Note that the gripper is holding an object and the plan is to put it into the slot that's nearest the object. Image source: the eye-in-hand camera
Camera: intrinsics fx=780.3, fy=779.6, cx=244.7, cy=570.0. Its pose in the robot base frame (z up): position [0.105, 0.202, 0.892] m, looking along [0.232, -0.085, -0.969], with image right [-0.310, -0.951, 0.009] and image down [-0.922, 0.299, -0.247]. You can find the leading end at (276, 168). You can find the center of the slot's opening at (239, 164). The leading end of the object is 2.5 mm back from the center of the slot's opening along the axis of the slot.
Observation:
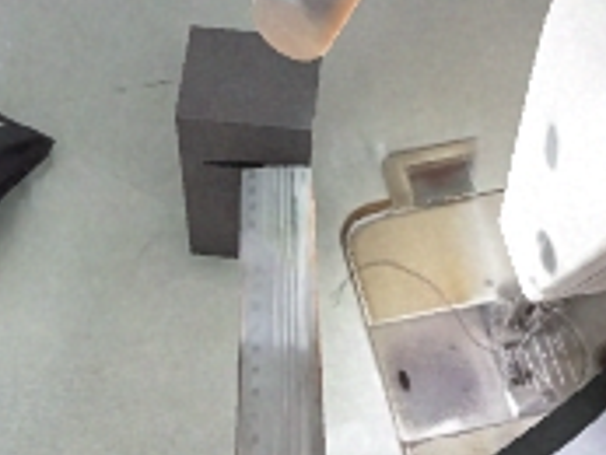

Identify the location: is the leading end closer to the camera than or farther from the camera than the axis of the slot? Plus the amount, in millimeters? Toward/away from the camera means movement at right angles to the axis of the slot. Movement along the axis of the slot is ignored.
4.0 mm closer
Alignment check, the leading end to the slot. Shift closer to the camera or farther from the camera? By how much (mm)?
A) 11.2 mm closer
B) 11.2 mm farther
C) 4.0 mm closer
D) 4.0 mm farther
D
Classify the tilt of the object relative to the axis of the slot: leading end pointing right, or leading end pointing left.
left
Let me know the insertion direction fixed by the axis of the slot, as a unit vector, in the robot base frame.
[0.91, -0.42, 0.00]
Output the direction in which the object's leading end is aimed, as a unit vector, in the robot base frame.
[0.92, -0.31, -0.23]
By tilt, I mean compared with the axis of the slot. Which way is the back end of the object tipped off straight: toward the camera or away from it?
The back end is tipped toward the camera.
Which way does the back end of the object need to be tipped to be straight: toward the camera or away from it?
The back end needs to be tipped away from the camera.
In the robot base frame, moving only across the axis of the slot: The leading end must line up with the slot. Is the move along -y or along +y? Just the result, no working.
+y
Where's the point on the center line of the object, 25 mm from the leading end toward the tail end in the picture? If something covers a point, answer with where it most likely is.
(277, 208)
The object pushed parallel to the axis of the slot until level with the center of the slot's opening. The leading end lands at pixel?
(277, 163)
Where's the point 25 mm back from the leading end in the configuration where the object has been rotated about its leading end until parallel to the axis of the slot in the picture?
(269, 219)
